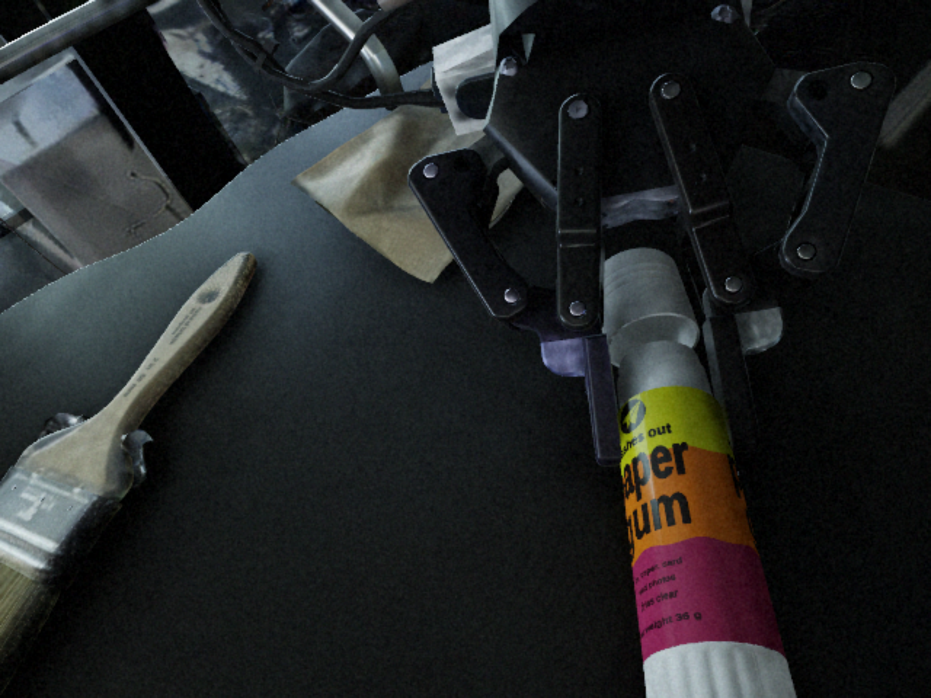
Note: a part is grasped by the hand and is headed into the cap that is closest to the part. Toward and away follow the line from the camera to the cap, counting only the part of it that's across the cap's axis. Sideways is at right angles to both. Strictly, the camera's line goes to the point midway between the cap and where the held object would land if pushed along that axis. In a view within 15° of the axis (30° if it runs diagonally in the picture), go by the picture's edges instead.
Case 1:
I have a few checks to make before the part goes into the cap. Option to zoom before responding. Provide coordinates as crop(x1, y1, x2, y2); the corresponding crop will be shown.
crop(401, 168, 931, 698)
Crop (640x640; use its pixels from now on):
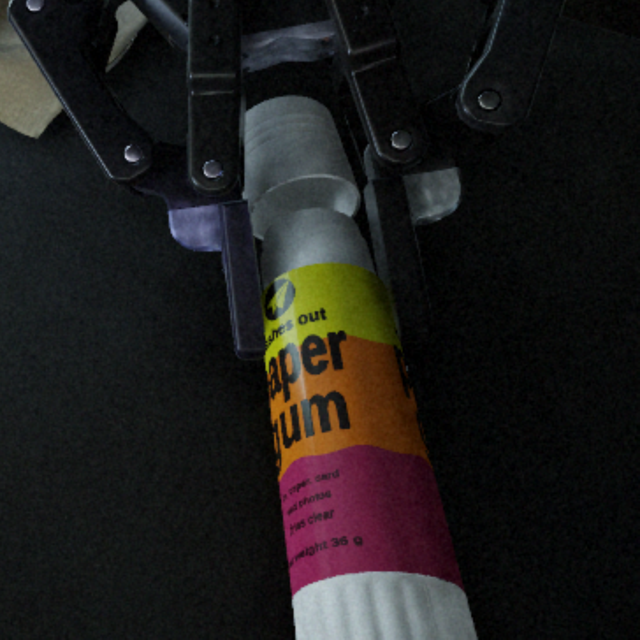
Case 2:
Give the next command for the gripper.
Tilt the part's back end 4° right and 6° away from the camera, pivoting on its leading end. Move the part 0.5 mm away from the camera. Then slide it straight in.
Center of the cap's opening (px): (303, 211)
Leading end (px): (310, 239)
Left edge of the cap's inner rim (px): (251, 225)
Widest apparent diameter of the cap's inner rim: 109 px
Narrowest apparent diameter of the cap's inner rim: 63 px
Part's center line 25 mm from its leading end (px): (324, 317)
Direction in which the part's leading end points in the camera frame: [0.07, -0.73, 0.68]
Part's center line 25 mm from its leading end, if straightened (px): (334, 321)
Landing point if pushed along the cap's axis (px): (302, 211)
